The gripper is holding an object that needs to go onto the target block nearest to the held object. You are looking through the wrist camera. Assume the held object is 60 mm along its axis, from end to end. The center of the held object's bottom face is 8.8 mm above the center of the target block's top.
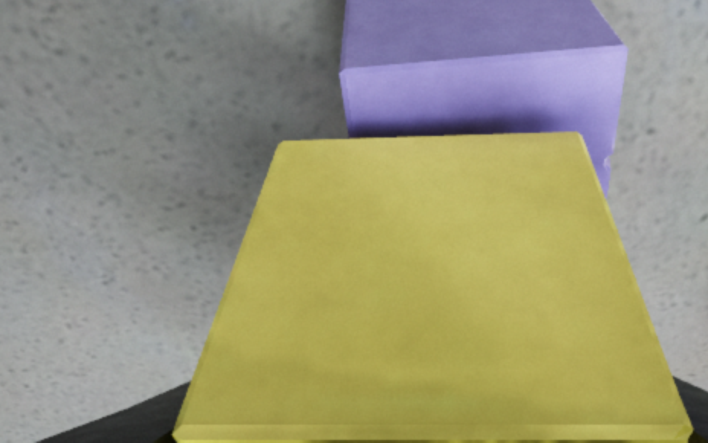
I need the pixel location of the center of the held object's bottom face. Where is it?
(432, 243)

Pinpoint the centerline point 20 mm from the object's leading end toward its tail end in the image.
(432, 318)

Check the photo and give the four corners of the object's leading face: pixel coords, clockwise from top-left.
(278, 138), (581, 128), (559, 329), (317, 332)

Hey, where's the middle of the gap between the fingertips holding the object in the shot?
(433, 352)

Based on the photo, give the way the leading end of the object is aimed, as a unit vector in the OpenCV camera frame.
[0.04, -0.54, 0.84]

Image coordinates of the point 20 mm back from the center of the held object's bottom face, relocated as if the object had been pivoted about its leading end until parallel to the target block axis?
(441, 319)

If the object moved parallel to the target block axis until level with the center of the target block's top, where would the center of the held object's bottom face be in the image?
(429, 215)

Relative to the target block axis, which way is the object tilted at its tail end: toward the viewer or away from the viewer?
toward

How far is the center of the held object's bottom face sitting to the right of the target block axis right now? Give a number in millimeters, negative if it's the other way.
-13

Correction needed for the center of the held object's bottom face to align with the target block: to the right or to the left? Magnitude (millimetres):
13 mm right

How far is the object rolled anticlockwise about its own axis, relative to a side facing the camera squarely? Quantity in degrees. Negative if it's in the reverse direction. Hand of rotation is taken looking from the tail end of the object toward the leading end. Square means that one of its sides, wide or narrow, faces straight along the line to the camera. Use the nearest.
2

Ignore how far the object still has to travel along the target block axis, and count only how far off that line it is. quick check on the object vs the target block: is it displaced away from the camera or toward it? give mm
away from the camera, 12 mm

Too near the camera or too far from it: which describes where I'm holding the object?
Too far from it.
